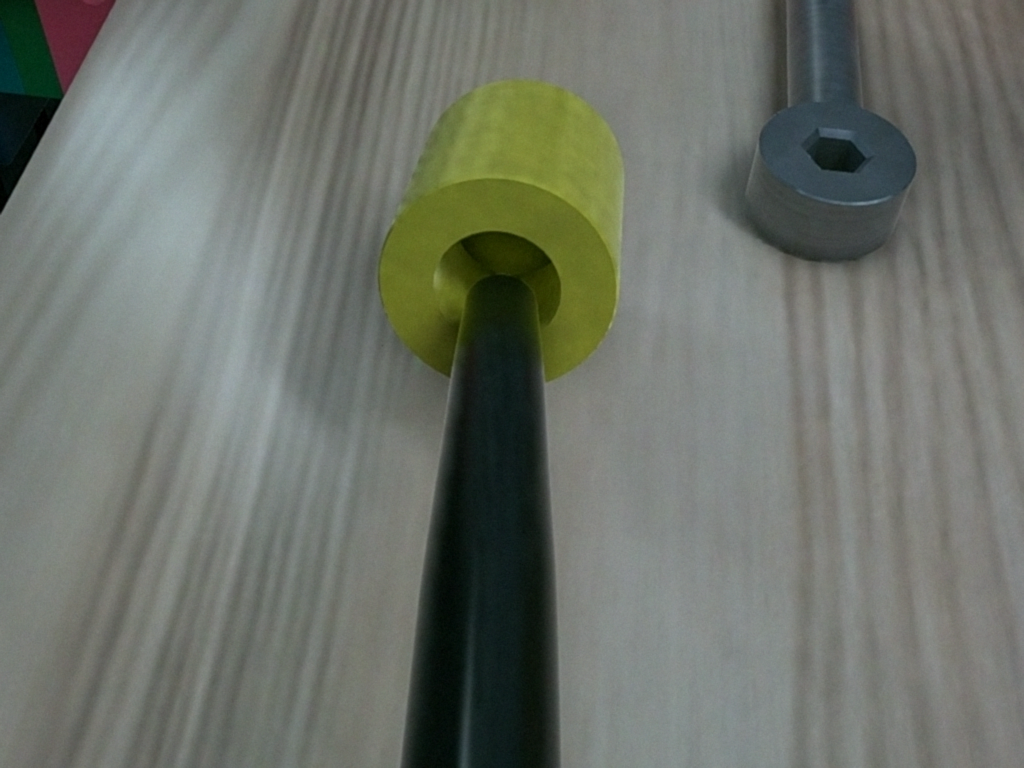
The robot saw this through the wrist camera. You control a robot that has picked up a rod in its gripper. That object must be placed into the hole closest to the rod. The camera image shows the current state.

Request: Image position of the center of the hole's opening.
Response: (497, 289)

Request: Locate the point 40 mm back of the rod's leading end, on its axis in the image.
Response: (490, 548)

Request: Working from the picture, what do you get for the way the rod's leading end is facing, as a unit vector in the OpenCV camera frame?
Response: [0.02, -0.59, 0.81]

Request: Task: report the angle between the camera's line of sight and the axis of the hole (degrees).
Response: 29°

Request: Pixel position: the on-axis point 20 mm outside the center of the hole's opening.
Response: (475, 386)

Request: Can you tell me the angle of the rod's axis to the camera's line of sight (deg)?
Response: 32°

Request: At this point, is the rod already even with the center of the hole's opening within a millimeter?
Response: Yes

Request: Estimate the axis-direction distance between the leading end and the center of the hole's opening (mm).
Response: 0 mm

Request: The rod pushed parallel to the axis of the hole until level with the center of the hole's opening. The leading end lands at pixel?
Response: (501, 294)

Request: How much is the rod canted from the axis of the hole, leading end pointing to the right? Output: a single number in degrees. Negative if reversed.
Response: -5

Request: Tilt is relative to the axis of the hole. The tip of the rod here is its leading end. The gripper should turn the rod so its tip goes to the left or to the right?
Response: So the tip goes to the right.

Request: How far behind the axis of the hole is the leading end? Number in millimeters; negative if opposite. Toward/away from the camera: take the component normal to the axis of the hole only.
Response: 0

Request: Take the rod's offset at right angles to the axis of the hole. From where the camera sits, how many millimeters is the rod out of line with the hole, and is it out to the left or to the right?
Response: 1 mm, to the right

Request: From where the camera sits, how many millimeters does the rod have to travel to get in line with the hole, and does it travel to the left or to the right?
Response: 1 mm, to the left

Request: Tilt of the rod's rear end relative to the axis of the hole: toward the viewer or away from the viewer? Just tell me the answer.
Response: Away

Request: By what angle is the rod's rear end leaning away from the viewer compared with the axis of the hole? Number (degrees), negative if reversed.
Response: 3

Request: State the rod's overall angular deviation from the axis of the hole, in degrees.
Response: 6°
